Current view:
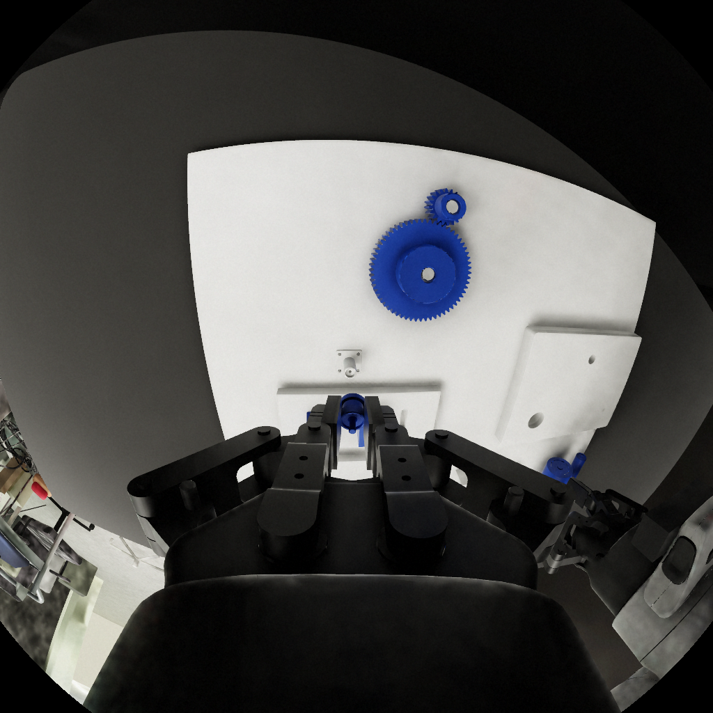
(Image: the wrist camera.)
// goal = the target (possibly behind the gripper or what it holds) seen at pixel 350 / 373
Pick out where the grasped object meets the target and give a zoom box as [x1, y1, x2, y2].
[300, 350, 400, 450]
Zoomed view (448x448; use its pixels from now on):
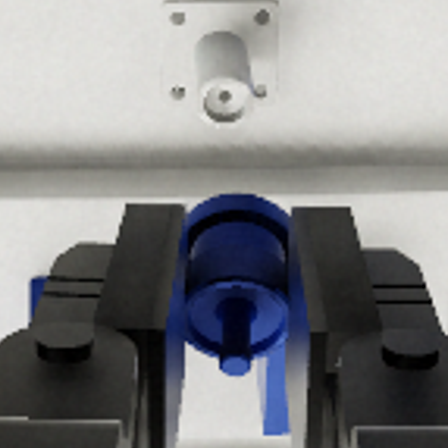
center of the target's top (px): [226, 103]
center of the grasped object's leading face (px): [237, 237]
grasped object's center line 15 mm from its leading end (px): [236, 321]
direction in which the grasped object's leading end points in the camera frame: [0.00, -0.51, 0.86]
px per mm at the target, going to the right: 7.2
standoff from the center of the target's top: 29.0 mm
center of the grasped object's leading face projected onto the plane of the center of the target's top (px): [223, 119]

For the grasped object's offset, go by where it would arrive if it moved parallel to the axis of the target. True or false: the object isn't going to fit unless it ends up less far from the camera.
True

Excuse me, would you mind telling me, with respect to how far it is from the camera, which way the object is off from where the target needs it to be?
Too far from the camera

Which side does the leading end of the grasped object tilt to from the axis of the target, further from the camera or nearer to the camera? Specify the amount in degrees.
4 degrees nearer

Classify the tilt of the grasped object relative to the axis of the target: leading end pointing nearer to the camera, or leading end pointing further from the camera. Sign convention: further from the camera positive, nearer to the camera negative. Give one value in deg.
-4

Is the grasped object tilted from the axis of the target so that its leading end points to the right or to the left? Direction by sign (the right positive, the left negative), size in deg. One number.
+5

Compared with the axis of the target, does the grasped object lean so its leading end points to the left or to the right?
right
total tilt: 7 degrees
